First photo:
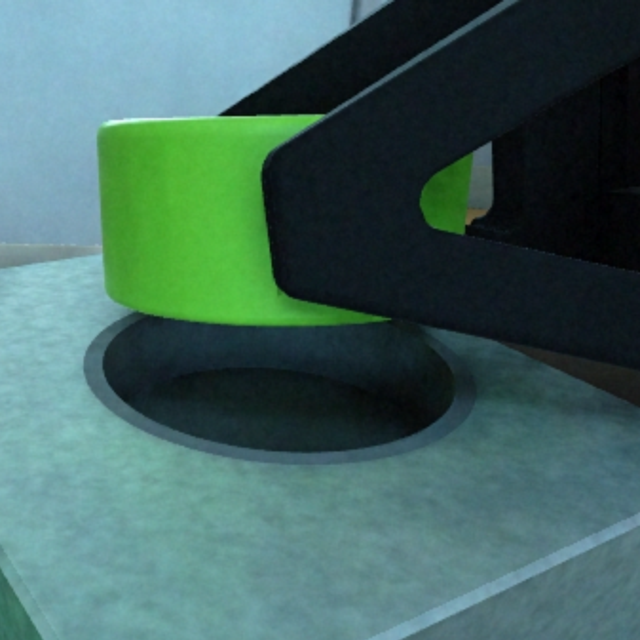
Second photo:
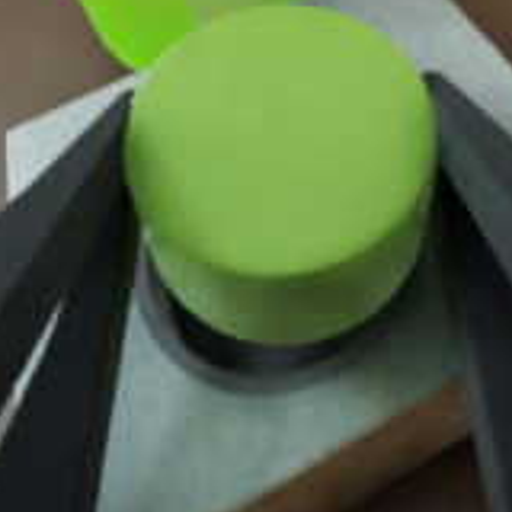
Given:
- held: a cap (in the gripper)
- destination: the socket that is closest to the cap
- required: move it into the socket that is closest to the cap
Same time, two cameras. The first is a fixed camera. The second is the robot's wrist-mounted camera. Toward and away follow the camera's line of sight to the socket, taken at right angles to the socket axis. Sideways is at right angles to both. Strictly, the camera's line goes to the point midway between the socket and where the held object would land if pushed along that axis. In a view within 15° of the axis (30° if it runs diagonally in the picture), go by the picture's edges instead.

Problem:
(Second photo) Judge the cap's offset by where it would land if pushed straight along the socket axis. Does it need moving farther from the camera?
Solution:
Yes.
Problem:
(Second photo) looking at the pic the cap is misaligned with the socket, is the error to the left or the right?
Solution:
to the right
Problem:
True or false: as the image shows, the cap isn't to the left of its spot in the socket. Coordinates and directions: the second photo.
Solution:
True
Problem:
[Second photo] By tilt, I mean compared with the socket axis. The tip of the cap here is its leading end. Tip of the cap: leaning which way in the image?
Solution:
Left
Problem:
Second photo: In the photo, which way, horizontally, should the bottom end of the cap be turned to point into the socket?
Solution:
Right
